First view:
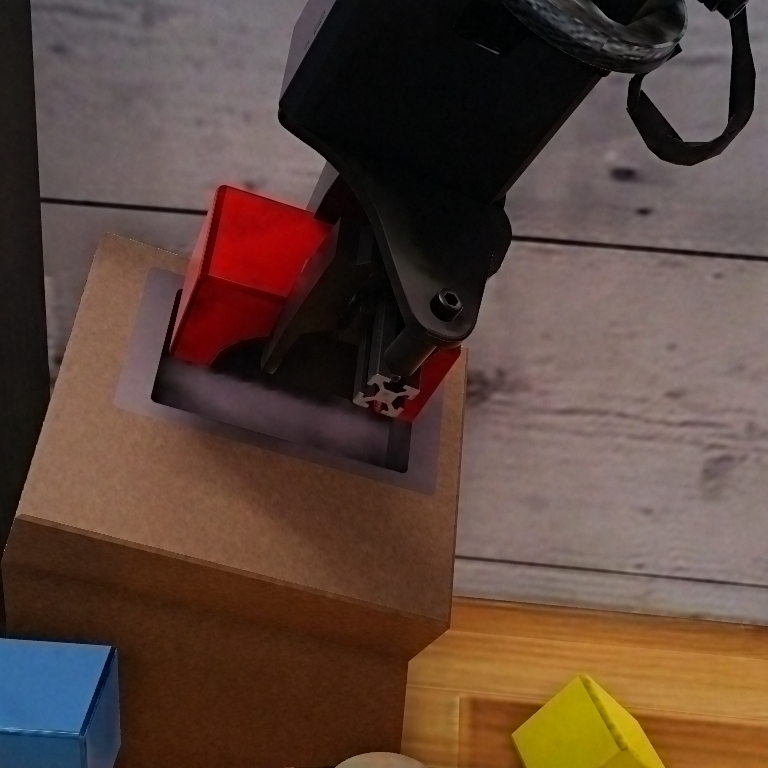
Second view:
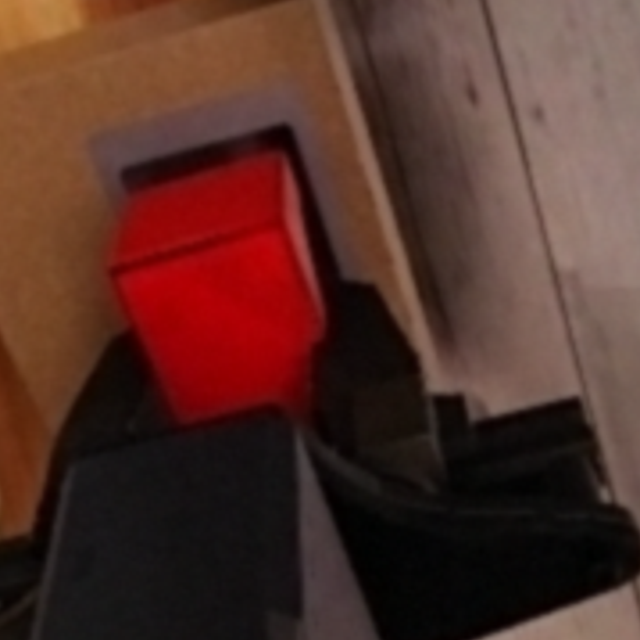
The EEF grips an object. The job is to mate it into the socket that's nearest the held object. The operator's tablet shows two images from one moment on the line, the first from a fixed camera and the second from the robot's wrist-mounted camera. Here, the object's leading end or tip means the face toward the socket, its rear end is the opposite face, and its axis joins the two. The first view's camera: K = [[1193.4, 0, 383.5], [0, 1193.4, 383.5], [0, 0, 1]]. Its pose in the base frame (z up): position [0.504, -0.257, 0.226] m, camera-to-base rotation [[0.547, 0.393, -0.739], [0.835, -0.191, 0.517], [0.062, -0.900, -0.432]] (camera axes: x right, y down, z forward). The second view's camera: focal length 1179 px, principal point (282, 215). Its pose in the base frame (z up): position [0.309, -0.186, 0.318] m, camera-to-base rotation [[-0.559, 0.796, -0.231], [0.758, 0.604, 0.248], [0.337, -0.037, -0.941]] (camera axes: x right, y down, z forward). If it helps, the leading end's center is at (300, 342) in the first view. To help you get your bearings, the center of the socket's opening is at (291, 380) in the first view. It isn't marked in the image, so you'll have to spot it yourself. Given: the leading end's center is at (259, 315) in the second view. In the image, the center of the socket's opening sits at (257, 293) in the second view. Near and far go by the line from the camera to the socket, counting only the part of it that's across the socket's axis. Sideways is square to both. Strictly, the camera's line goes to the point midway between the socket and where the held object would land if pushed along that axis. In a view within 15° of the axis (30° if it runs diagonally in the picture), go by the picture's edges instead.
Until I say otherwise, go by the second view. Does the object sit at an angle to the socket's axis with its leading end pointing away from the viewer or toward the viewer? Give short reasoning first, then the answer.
Leading end at (259, 315)
20 mm back along its center line: (256, 372)
If it were straight, that would be at (250, 376)
The difference has a component of 4.7 px toward the viewer
At about 4.92 px/mm, that's 4.7 / 4.92 = 1.0 mm
Its rear end leans asin(1.0 / 20) = 3° that way, so its leading end points away from the viewer
Answer: Away
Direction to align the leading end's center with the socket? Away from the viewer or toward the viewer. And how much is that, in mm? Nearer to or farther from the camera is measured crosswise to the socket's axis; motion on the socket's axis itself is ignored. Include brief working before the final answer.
The second view: leading end at (259, 315), socket at (257, 293)
The first view: leading end at (300, 342), socket at (291, 380)
Let g be the gap along the axis, d the offset away from the second view's camera, and s the offset to the right in the second view
s ≈ 1.0 mm
In the second view it looks 3.9 mm out along the axis: 0.5 g + 0.86 d = 3.9
In the first view it looks 8.9 mm out along the axis: 0.59 g - 0.1 d + 0.8 s = 8.9
Solving: g = 13.2 mm, d = -3.1 mm
Answer: 3.1 mm away
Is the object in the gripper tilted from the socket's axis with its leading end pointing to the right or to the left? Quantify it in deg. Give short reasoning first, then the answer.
Leading end at (259, 315)
20 mm back along its center line: (256, 372)
If it were straight, that would be at (250, 376)
The difference has a component of 5.4 px to the right
At about 5.85 px/mm, that's 5.4 / 5.85 = 0.9 mm
Its rear end leans asin(0.9 / 20) = 3° that way, so its leading end points to the left
Answer: 3 degrees left
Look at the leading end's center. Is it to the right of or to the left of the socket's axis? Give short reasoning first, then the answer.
Leading end at (259, 315), socket at (257, 293)
Gap along the axis ≈ 13.3 mm
Pushed straight in, it lands at (264, 280)
Its miss has a component of 5.0 px to the right
Scale that way ≈ 5.07 px/mm
Offset = 5.0 / 5.07 = 1.0 mm
Answer: Right
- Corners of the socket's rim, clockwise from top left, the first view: (177, 287), (417, 362), (407, 474), (149, 400)
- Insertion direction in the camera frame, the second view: [0.06, -0.44, 0.90]
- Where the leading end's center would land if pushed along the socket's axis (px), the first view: (283, 370)
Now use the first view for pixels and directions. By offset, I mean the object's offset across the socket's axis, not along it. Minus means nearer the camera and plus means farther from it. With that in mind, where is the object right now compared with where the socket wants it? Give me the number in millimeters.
+1.4 mm
